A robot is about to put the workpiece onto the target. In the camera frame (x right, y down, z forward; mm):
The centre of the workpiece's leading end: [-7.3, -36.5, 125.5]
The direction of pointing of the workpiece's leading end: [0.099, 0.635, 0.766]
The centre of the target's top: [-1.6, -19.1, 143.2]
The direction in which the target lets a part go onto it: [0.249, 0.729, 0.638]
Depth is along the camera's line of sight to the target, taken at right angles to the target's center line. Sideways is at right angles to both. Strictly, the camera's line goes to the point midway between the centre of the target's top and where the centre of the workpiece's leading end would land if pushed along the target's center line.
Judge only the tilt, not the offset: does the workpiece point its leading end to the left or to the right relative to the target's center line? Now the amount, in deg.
7° left
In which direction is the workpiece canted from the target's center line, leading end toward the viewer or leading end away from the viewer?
away
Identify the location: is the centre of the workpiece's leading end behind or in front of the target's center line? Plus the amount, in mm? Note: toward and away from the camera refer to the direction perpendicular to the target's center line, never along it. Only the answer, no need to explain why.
1.9 mm in front
